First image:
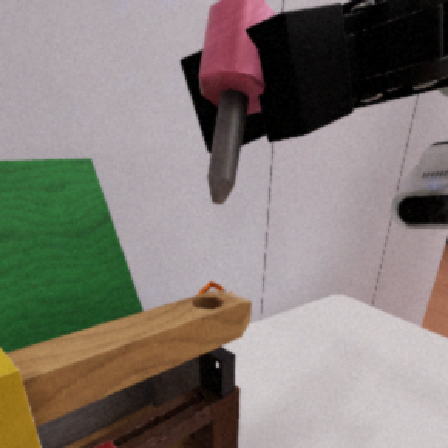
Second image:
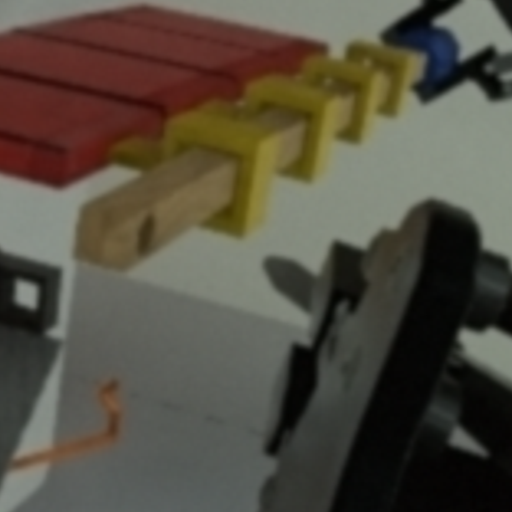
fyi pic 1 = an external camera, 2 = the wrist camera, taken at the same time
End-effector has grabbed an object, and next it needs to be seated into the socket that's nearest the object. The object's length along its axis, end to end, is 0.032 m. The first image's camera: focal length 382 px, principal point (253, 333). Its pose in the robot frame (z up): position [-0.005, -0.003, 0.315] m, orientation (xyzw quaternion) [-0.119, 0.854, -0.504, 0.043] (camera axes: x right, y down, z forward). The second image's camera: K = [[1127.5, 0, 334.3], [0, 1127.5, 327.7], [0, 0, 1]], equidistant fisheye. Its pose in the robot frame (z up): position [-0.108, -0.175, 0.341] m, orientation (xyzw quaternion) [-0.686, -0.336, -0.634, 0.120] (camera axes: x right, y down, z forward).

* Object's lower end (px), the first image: (217, 203)
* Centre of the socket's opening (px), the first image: (207, 302)
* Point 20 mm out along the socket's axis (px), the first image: (206, 203)
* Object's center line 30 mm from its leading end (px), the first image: (245, 33)
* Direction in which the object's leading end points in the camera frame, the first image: [-0.17, 0.98, 0.08]
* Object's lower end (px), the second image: (265, 260)
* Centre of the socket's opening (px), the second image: (145, 235)
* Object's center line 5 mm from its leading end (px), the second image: (289, 278)
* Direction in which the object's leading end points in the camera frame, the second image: [-0.72, -0.54, 0.43]
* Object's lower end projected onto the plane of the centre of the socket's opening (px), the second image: (143, 228)
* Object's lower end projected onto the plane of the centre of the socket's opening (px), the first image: (217, 303)
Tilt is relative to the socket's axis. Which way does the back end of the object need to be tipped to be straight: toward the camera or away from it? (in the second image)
The back end needs to be tipped away from the camera.
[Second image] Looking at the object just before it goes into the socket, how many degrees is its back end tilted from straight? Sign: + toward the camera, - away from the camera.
+18°
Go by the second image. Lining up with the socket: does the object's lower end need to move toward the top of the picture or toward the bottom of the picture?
Down
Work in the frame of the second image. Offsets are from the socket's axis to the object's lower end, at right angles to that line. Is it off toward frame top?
Yes
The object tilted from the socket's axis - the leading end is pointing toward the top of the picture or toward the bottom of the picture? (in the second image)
Up
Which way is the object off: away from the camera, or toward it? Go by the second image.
toward
